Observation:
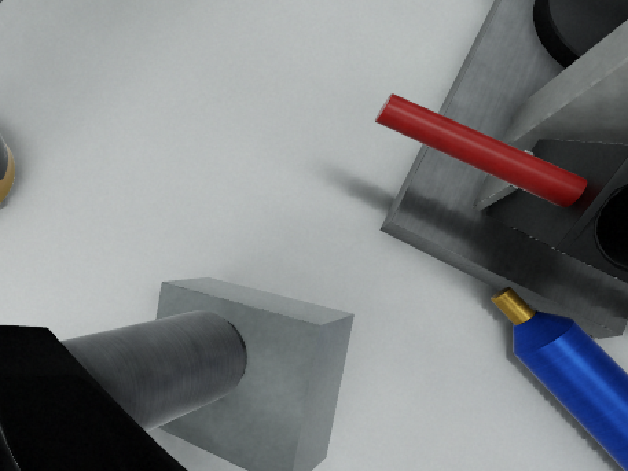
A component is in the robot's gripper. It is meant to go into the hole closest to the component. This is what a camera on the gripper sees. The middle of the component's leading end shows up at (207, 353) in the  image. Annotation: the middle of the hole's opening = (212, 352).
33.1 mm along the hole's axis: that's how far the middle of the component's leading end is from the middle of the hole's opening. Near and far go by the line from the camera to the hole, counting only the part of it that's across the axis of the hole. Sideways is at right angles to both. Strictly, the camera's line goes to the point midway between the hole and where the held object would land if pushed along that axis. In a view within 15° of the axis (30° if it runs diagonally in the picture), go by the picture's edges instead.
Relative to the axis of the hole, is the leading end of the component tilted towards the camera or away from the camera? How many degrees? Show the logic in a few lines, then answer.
Leading end at (207, 353)
30 mm back along its center line: (149, 372)
If it were straight, that would be at (153, 369)
The difference has a component of 4.8 px away from the camera
At about 2.86 px/mm, that's 4.8 / 2.86 = 1.7 mm
Its back end leans asin(1.7 / 30) = 3° that way, so its leading end points towards the camera
Final answer: Towards, 3 degrees
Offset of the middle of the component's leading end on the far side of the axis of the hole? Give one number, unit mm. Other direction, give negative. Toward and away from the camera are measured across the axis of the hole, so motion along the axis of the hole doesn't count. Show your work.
Leading end at (207, 353), hole at (212, 352)
Gap along the axis ≈ 33.1 mm
Pushed straight in, it lands at (251, 339)
Its miss has a component of 41.8 px towards the camera
Scale that way ≈ 2.38 px/mm
Offset = 41.8 / 2.38 = 17.6 mm
Final answer: -17.6
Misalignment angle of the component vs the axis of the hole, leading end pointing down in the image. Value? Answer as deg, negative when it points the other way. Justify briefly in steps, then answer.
Leading end at (207, 353)
30 mm back along its center line: (149, 372)
If it were straight, that would be at (153, 369)
The difference has a component of 1.6 px down in the image
At about 3.68 px/mm, that's 1.6 / 3.68 = 0.4 mm
Its back end leans asin(0.4 / 30) = 1° that way, so its leading end points up in the image
Final answer: -1
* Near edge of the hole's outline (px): (244, 342)
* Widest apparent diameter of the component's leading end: 90 px
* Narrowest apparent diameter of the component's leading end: 72 px
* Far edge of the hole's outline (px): (182, 361)
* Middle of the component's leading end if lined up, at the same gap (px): (164, 367)
